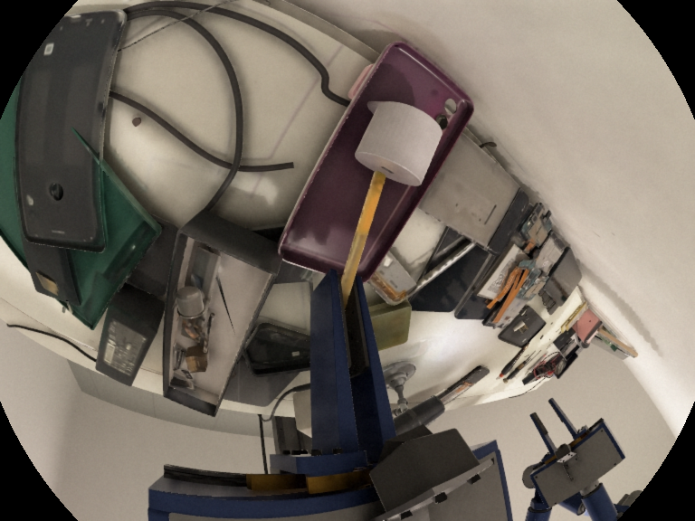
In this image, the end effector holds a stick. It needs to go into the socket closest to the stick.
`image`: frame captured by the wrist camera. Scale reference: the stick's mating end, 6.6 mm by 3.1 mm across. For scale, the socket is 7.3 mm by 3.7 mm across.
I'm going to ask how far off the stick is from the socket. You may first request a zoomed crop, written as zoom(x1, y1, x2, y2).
zoom(330, 130, 430, 230)
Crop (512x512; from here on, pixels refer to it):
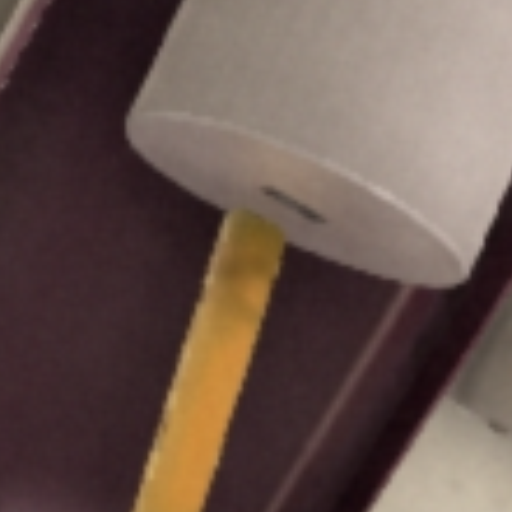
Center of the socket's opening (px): (294, 205)
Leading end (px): (258, 217)
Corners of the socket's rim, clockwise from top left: (257, 188), (276, 188), (331, 222), (312, 221)
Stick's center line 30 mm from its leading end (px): (175, 487)
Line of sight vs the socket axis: 77°
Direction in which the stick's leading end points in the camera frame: [0.30, -0.95, -0.03]
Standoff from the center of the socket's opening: 2 mm
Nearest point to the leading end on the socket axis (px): (288, 218)
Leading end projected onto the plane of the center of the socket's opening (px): (264, 204)
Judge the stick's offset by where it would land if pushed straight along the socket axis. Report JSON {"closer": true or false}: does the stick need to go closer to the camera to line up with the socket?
{"closer": true}
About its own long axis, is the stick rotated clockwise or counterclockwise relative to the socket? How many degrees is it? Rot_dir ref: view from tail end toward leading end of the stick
Can't tell exactly from this view: probably between 13° clockwise and 21° counterclockwise. A closer look or another angle would help.
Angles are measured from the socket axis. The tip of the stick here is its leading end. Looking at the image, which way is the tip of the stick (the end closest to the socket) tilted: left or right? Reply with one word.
left
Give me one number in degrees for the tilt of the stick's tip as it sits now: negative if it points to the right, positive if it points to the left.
+7°
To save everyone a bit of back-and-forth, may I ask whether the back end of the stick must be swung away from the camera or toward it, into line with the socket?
Away
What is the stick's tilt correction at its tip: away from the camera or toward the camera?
The tip needs 7° toward the camera.
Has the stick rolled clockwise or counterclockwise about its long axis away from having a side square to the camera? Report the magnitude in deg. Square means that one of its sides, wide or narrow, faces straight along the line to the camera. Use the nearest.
Hard to tell from this view: probably between 37° clockwise and 2° clockwise. I'd look again from closer, or from another side.
